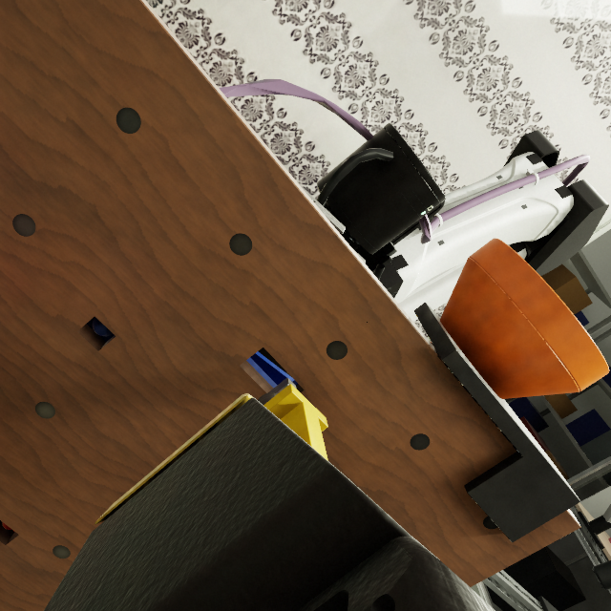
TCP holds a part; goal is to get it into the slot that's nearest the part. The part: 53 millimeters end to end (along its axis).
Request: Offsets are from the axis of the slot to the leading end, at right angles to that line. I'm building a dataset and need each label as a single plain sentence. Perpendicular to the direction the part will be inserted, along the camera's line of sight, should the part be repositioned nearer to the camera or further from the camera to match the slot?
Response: It should be repositioned nearer to the camera.
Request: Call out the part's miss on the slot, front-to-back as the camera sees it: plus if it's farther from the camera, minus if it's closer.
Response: +2.6 mm
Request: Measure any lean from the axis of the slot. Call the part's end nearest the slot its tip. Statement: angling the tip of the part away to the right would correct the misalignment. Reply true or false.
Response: true
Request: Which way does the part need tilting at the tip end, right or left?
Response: Right
